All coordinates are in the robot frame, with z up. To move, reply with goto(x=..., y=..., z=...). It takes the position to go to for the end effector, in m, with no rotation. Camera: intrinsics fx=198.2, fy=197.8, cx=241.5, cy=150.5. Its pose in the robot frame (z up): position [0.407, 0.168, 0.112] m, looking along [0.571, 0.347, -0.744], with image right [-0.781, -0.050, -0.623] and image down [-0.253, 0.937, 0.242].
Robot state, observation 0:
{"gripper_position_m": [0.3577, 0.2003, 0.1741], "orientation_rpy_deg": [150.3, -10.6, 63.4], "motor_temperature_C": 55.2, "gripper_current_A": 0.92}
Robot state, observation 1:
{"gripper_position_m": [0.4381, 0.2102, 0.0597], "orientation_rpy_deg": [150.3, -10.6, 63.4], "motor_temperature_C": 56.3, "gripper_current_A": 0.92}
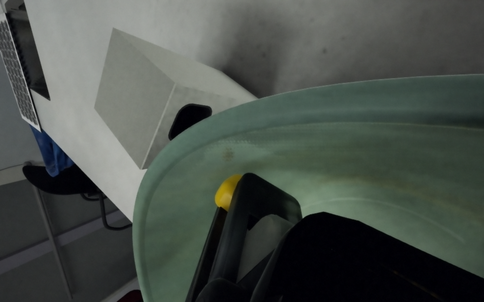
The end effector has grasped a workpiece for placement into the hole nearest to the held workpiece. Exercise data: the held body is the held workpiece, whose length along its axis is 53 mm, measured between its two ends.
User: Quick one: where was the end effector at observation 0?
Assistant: [0.3577, 0.2003, 0.1741]
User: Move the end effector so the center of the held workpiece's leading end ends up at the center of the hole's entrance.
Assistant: goto(x=0.4633, y=0.1937, z=0.0533)
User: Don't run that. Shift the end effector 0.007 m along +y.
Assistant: goto(x=0.4381, y=0.2172, z=0.0597)
